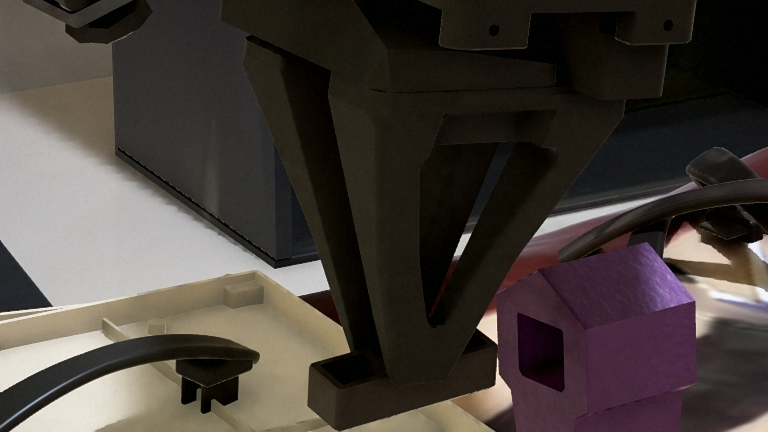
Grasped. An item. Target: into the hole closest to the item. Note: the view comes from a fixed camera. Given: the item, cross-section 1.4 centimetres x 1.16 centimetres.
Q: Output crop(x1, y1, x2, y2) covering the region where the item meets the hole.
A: crop(320, 102, 650, 432)
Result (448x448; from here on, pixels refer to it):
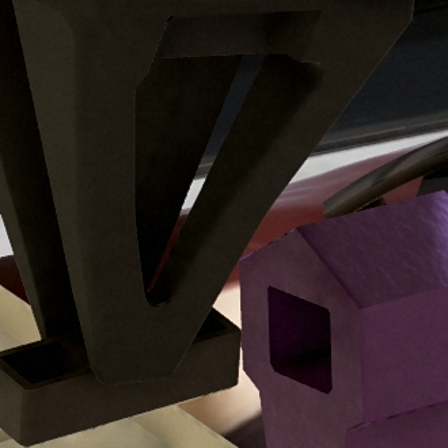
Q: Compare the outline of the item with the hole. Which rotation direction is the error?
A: Clockwise
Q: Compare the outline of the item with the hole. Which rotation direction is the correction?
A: Counterclockwise
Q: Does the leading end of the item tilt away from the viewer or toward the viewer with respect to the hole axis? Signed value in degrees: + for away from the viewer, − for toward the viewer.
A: -1
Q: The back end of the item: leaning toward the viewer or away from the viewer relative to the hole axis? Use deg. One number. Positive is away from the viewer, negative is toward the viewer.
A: 1
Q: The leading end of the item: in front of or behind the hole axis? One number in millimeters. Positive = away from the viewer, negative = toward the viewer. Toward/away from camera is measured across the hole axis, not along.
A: 1.1
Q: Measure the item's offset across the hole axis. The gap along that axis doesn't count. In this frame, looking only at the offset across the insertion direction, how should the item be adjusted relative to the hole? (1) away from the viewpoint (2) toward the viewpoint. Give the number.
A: 2
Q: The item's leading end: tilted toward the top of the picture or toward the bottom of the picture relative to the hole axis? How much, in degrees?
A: up, 1°
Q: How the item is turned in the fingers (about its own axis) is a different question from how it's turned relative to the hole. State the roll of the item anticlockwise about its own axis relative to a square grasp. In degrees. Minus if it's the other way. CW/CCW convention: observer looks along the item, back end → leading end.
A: -8
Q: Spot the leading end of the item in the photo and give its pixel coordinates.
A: (220, 341)
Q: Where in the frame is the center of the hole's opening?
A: (299, 340)
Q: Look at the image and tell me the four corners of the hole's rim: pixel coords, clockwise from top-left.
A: (267, 284), (330, 309), (332, 396), (270, 369)
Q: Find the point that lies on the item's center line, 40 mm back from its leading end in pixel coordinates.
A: (22, 398)
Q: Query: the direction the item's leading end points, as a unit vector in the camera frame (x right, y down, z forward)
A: [0.84, -0.21, 0.50]
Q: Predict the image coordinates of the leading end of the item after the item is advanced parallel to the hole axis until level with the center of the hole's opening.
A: (291, 323)
